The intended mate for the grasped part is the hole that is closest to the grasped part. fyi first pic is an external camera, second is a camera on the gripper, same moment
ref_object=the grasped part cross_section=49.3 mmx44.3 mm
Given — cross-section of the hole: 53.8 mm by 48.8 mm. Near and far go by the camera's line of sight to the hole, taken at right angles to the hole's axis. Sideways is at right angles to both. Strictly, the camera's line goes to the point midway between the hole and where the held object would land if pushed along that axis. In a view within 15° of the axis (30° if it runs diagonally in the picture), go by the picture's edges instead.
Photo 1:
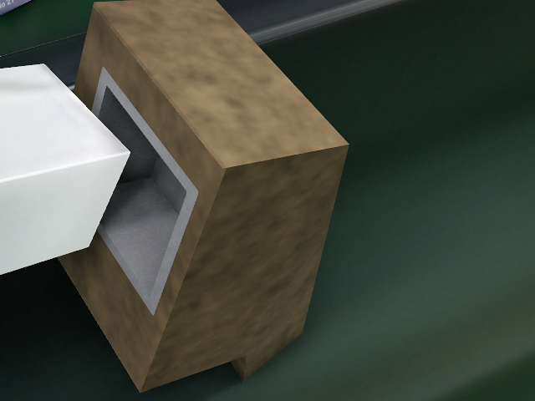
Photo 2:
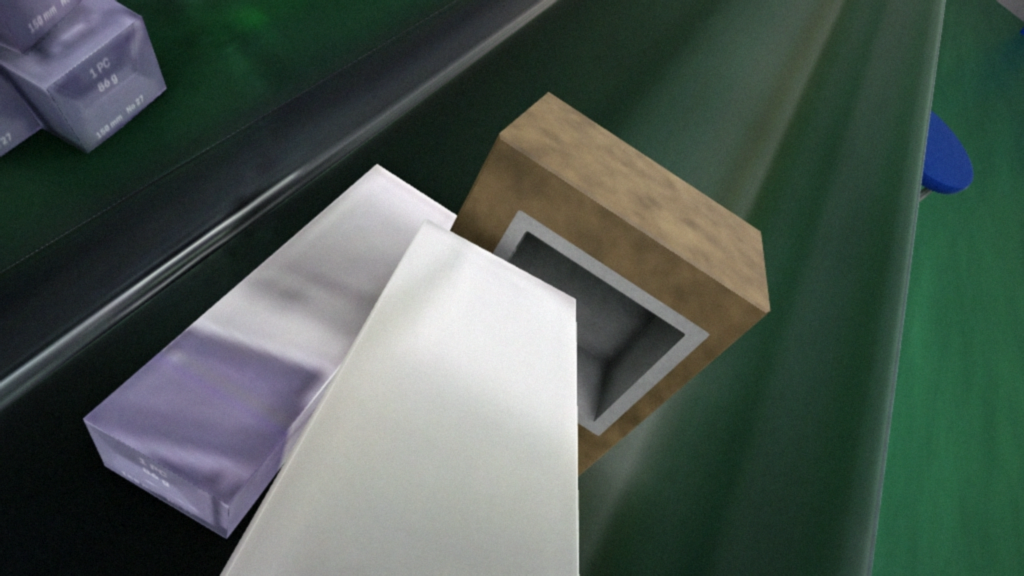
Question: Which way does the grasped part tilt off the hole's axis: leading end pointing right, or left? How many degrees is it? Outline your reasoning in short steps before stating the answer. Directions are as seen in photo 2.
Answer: Leading end at (468, 314)
50 mm back along its center line: (431, 439)
If it were straight, that would be at (384, 435)
The difference has a component of 44.1 px right
At about 4.4 px/mm, that's 44.1 / 4.4 = 10.0 mm
Its tail end leans asin(10.0 / 50) = 12° that way, so its leading end points left
Answer: left, 12°

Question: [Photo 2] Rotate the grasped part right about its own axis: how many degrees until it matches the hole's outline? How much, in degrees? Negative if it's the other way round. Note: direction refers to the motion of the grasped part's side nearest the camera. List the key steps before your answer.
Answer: Across its leading end, its midline runs from (394, 276) to (538, 349)
Matched to the hole, that would run from (394, 277) to (538, 348)
So it's rolled about 1° right
Answer: -1

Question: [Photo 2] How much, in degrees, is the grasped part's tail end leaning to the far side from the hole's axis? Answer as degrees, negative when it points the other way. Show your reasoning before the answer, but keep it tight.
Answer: If it were straight, the grasped part would be seen about 42° from end-on
It's seen about 36° from end-on
Its tail end leans 42 - 36 = 6° to the near side, so its leading end points to the far side
Answer: -6

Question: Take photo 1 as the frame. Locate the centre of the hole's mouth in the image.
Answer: (128, 191)

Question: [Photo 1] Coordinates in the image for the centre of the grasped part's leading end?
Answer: (66, 156)

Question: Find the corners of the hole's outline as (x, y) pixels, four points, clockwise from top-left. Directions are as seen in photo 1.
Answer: (106, 84), (187, 191), (149, 297), (79, 191)

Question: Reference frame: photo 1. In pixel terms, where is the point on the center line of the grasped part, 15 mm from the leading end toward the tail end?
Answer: (31, 163)

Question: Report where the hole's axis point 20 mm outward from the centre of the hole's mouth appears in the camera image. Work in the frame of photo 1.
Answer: (74, 202)

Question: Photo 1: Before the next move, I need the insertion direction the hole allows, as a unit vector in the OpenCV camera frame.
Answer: [0.78, -0.18, 0.60]

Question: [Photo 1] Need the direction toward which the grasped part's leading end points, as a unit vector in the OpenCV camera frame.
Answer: [0.61, -0.20, 0.76]

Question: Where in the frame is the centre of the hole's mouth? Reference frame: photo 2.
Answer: (563, 335)

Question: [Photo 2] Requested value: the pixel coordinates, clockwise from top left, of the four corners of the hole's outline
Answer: (526, 230), (686, 334), (593, 422), (459, 335)

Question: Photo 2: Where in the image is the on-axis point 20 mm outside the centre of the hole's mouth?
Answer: (545, 377)

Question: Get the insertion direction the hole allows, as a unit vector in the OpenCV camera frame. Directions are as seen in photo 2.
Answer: [0.32, -0.52, 0.80]

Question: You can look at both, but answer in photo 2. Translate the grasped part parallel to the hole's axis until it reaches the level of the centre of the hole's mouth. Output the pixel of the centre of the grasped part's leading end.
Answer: (478, 299)

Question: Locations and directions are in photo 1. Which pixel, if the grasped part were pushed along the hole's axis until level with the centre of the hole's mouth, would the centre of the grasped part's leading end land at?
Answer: (87, 152)
